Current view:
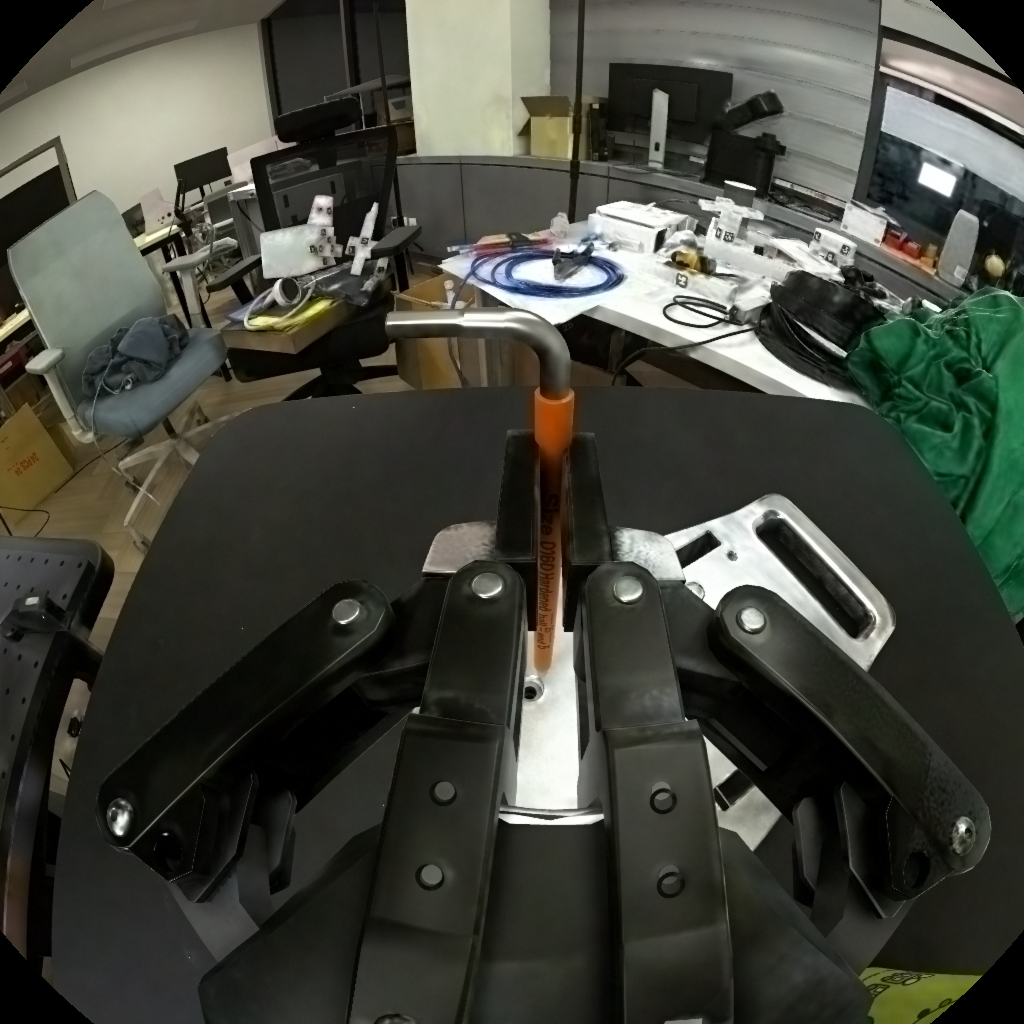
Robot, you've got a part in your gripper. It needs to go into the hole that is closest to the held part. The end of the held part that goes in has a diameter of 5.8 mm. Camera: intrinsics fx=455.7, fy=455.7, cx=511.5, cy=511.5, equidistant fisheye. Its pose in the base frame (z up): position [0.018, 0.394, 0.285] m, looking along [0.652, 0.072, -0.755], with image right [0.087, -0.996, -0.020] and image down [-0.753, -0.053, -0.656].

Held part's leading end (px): (541, 673)
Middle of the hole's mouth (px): (530, 688)
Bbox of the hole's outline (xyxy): [516, 676, 543, 700]
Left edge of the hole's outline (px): (516, 687)
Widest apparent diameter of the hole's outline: 26 px
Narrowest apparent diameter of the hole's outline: 24 px
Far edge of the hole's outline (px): (531, 676)
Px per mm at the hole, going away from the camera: 2.1
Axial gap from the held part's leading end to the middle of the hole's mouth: 8.6 mm
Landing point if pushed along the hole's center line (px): (541, 679)
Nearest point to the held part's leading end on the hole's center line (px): (530, 682)
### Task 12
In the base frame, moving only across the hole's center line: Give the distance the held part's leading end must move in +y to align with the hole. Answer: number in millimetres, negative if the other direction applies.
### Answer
4.7
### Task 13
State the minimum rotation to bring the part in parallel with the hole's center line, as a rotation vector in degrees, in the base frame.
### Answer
[1, -1, 0]
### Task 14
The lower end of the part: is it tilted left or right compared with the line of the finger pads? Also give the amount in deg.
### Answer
Left, 1 degree
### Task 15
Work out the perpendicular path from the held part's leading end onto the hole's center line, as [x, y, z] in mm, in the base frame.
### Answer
[-4.6, 4.7, 0.0]
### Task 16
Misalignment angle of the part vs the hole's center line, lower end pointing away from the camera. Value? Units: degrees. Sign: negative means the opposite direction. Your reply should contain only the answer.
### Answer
-1
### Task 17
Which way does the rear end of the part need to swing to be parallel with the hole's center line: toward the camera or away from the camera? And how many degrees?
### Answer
Toward, 1 degree
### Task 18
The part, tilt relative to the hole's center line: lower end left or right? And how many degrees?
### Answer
Right, 1 degree
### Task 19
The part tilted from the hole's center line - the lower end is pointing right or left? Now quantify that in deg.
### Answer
Right, 1 degree
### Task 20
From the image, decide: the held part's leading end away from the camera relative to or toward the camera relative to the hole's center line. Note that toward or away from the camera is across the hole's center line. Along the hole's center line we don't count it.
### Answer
Away
